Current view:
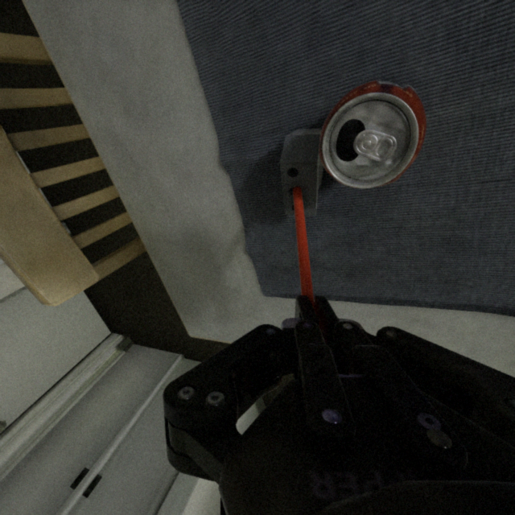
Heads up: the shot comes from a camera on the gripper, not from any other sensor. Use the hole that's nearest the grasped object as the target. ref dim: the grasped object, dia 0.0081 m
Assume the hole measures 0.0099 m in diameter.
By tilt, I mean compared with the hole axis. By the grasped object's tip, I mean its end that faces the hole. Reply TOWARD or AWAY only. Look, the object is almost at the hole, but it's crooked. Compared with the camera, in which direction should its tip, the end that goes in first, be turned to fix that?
TOWARD

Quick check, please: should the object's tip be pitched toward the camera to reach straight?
Yes

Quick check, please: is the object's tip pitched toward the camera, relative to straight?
No

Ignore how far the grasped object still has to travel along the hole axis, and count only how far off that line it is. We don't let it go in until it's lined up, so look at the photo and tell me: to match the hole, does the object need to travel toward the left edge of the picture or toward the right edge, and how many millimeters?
Toward the left edge, 2.5 mm

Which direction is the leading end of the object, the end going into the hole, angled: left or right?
left

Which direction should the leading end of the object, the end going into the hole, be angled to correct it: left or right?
right

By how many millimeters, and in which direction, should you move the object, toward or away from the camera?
3.5 mm away from the camera
